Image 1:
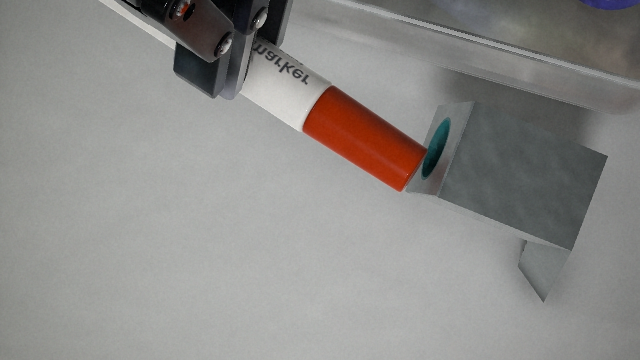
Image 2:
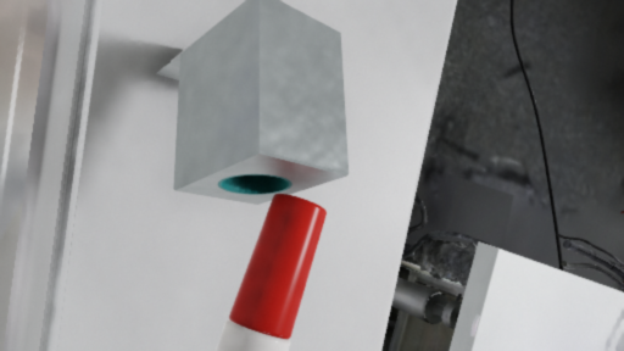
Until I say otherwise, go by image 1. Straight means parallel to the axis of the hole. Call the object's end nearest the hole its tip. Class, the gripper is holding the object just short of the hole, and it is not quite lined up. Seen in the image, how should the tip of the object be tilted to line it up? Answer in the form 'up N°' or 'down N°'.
up 11°
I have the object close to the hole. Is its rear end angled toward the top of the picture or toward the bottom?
Top
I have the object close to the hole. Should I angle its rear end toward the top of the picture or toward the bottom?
Bottom
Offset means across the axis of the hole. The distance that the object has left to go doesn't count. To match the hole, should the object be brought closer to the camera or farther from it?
Farther
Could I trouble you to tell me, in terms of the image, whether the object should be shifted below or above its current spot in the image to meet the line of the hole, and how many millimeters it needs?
Above, 9 mm
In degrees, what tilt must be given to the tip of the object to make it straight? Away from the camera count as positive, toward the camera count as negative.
+17°
